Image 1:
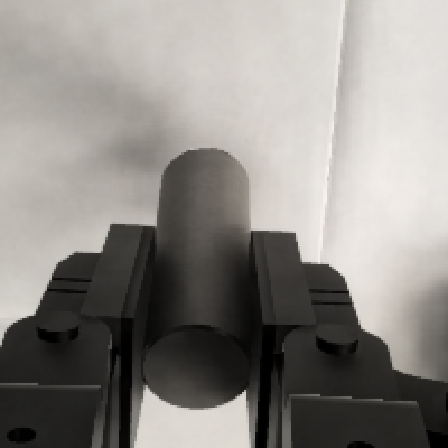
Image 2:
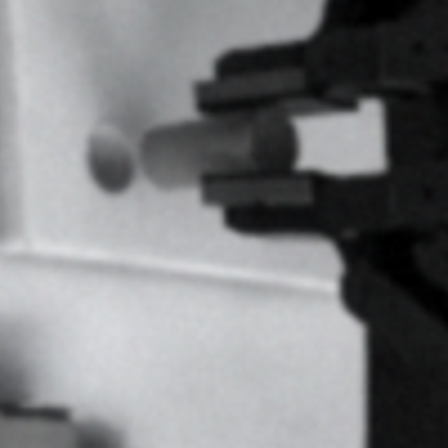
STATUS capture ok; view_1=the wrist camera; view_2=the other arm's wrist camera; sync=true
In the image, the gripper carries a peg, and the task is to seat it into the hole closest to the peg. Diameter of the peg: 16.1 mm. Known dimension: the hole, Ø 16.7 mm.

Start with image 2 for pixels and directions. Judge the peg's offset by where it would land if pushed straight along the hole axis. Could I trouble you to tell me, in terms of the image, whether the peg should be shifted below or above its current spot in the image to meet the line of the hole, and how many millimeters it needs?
Above, 0.9 mm
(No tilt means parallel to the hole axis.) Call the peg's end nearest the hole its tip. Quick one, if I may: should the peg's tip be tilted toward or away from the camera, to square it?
Toward
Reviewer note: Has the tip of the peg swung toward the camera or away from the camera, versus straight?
The tip has swung 10° away from the camera.
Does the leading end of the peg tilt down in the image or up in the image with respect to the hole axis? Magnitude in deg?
2° down
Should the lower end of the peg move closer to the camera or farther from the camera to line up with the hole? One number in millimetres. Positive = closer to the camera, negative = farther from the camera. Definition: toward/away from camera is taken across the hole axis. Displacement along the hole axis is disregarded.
6.1
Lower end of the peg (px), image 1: (205, 185)
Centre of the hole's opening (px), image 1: (205, 188)
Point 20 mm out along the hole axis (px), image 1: (204, 229)
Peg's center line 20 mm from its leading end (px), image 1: (202, 249)
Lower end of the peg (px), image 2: (163, 159)
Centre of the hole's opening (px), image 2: (110, 160)
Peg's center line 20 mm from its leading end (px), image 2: (206, 152)
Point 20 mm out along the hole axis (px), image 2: (163, 155)
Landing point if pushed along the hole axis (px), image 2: (127, 162)
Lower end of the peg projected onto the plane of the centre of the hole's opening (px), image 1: (206, 159)
